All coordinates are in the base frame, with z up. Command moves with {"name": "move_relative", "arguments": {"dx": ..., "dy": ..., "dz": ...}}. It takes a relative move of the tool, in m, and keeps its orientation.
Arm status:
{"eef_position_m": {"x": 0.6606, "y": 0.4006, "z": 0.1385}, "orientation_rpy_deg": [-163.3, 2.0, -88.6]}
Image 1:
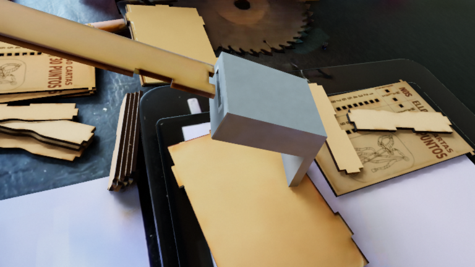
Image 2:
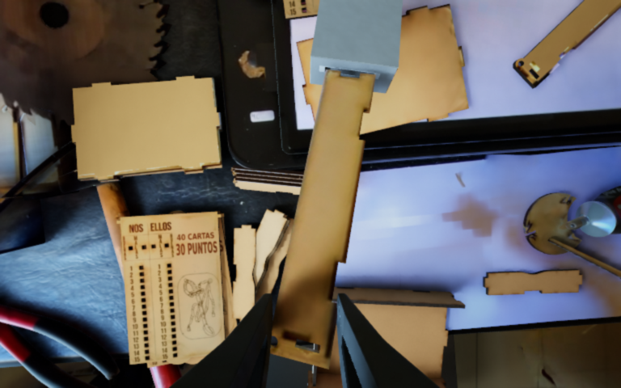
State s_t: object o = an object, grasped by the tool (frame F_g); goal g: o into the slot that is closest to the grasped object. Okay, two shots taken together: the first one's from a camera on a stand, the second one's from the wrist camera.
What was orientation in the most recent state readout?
[-163.3, 2.0, -88.6]
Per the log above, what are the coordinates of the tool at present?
{"x": 0.6606, "y": 0.4006, "z": 0.1385}
